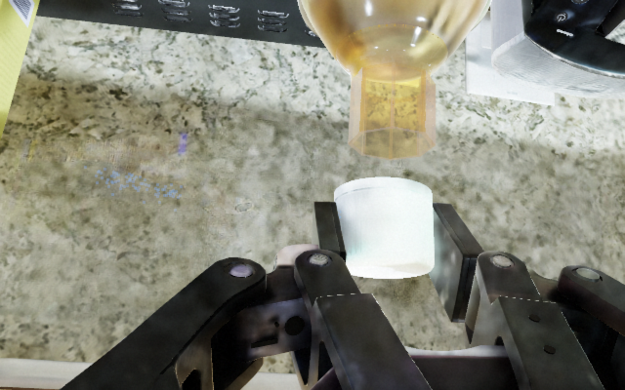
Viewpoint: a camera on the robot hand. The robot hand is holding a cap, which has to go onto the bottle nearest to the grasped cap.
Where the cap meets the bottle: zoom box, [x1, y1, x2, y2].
[280, 40, 540, 300]
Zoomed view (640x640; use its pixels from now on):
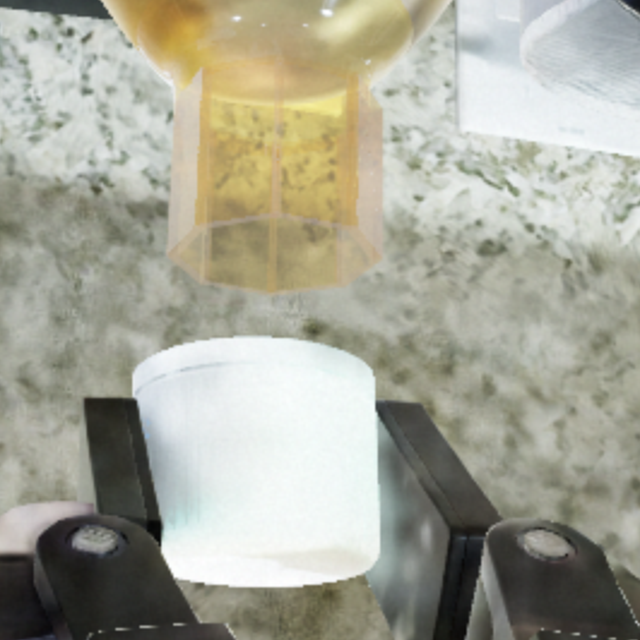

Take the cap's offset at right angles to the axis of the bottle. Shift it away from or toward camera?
Toward

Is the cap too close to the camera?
No.

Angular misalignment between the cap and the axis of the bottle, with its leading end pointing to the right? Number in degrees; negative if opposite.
-1

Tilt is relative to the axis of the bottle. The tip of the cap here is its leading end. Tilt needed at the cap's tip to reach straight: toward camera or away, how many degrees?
Toward, 4°

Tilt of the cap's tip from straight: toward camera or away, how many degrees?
Away, 4°

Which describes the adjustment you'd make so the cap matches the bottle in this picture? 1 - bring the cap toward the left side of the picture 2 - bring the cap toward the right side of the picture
2

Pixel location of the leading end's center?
(251, 380)

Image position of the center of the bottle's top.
(273, 258)

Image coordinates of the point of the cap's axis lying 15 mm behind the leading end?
(250, 489)

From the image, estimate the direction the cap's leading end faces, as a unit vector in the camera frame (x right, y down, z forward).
[0.06, -0.93, 0.36]

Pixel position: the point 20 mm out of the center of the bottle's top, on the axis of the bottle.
(270, 410)

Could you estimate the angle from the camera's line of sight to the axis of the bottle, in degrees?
67°

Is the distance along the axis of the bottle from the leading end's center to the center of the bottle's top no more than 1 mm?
no

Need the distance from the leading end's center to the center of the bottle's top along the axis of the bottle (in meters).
0.0126 m

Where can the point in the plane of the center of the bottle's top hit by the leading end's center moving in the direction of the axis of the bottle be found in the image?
(253, 292)
